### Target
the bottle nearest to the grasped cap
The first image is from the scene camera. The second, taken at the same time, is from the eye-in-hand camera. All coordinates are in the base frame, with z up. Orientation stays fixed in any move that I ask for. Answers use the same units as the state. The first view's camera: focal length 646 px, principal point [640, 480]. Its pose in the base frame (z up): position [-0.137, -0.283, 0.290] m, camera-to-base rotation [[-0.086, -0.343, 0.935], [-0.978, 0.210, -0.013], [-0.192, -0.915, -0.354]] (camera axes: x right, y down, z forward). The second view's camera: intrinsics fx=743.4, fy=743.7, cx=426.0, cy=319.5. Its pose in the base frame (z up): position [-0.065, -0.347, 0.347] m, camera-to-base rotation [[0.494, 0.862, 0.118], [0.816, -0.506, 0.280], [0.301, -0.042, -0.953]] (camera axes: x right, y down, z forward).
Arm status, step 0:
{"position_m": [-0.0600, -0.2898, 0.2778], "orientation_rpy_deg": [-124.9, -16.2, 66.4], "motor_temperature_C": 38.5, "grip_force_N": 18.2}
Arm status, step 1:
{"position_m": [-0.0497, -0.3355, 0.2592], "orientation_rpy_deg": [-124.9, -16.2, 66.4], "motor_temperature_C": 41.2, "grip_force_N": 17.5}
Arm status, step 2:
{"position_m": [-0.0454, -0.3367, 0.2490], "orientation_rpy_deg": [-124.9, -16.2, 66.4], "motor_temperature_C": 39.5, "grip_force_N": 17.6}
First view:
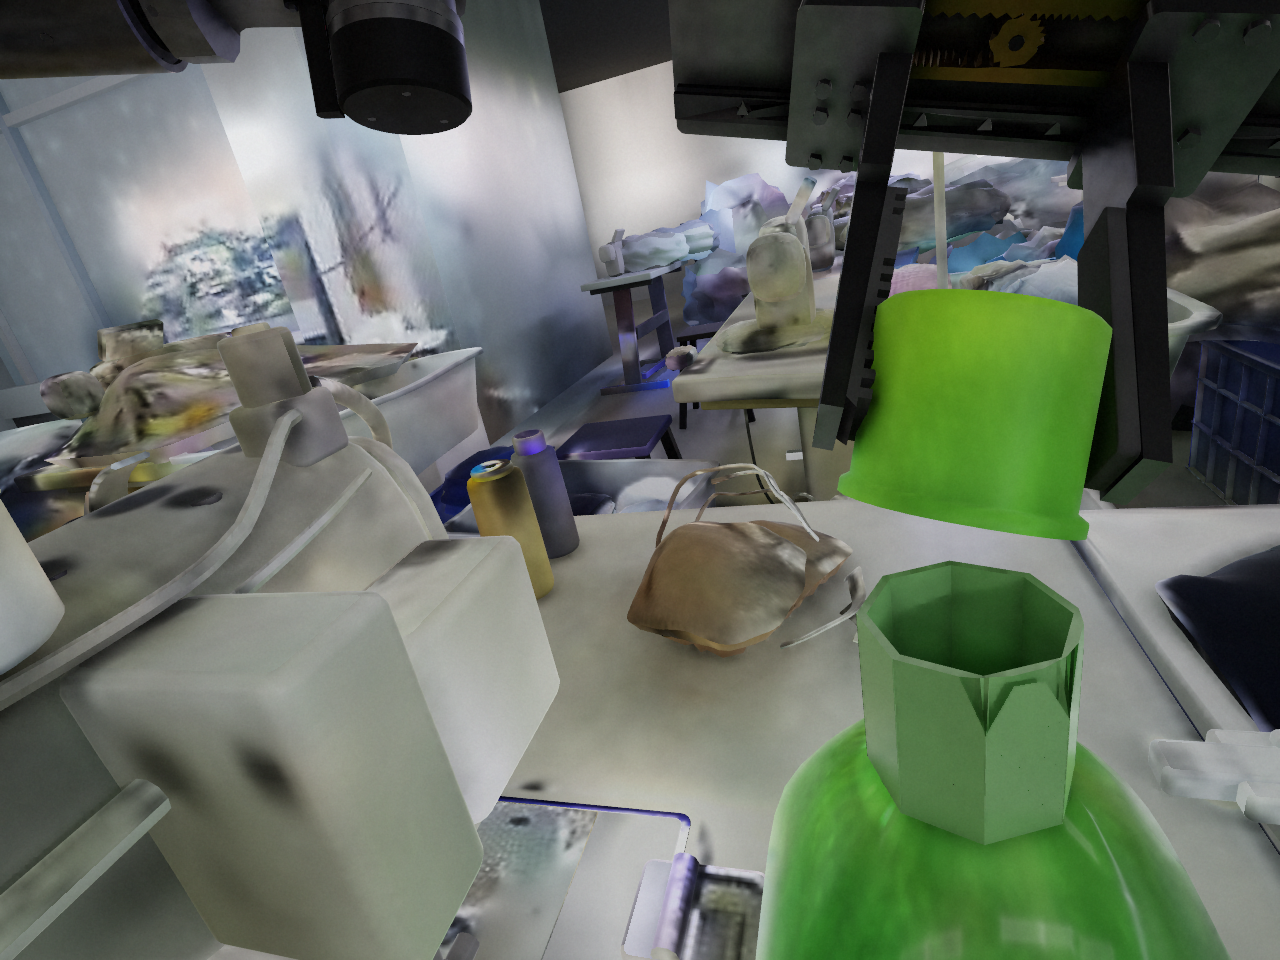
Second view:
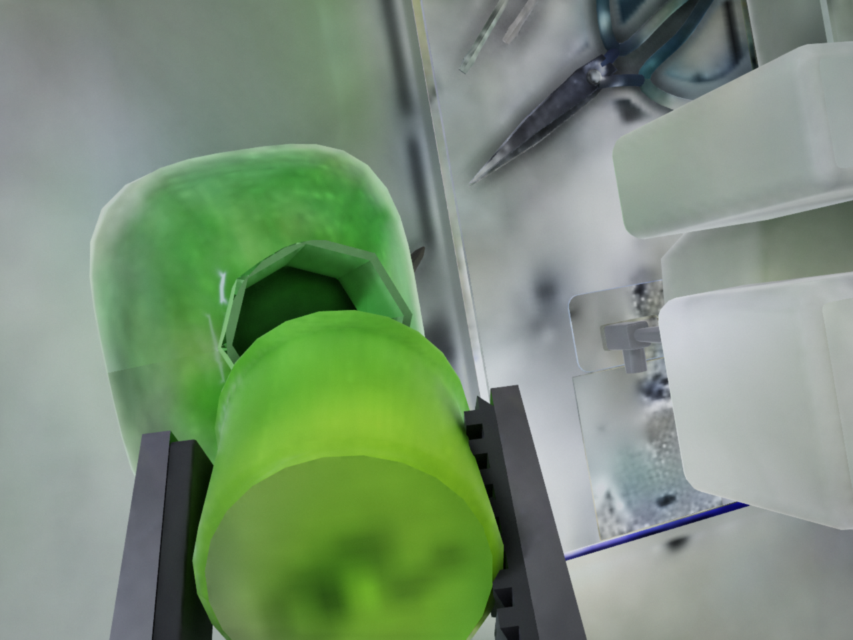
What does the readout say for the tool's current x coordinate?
-0.0454

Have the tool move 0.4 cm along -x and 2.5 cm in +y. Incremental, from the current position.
[-0.0040, 0.0250, 0.0000]

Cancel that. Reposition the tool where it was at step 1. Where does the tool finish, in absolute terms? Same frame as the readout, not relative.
[-0.0497, -0.3355, 0.2592]

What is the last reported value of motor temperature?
39.5 C

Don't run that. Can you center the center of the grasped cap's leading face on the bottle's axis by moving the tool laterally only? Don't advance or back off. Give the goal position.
[-0.0590, -0.3310, 0.2490]
